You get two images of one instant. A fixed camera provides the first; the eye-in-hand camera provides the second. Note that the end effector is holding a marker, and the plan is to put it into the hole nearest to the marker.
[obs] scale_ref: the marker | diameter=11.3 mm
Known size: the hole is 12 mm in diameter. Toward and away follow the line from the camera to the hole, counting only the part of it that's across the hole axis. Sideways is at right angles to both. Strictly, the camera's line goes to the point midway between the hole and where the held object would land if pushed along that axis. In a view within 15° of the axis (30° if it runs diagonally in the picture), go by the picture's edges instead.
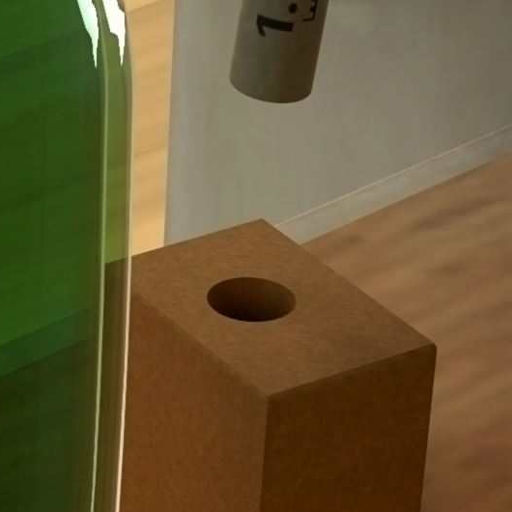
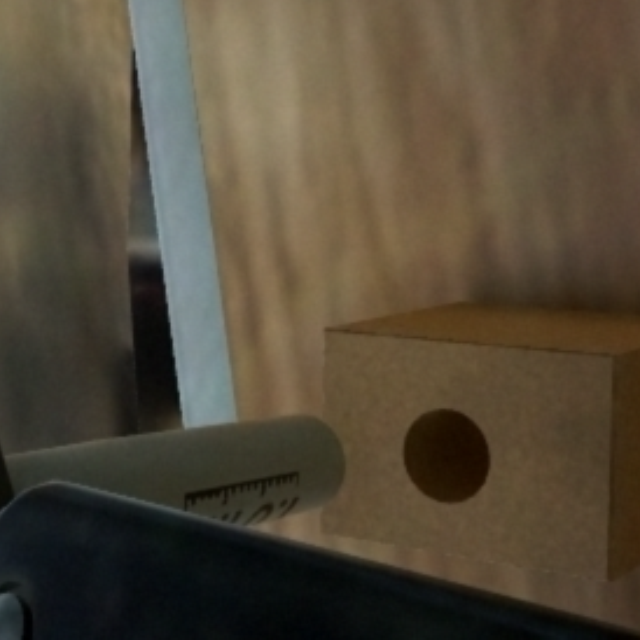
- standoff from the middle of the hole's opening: 30 mm
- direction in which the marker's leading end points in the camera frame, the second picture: [0.53, 0.03, 0.85]
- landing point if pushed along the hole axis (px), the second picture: (419, 425)
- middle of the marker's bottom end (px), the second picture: (302, 462)
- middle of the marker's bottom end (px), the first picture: (270, 84)
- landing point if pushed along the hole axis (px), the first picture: (256, 281)
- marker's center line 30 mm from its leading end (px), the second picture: (167, 487)
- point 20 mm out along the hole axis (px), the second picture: (371, 482)
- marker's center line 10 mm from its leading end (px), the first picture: (282, 16)
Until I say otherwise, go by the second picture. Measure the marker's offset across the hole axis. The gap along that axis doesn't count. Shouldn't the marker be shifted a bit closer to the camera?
Yes
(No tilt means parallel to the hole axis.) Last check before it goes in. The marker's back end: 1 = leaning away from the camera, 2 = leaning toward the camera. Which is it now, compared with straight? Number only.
2
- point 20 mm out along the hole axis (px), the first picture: (260, 168)
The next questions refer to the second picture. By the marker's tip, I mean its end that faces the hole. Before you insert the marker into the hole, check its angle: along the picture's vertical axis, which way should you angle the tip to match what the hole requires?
Up
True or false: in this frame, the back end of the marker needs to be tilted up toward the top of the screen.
False
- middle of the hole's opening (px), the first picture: (251, 299)
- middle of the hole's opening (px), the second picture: (445, 456)
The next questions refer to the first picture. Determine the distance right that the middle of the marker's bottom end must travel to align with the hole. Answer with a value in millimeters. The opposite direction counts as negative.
0
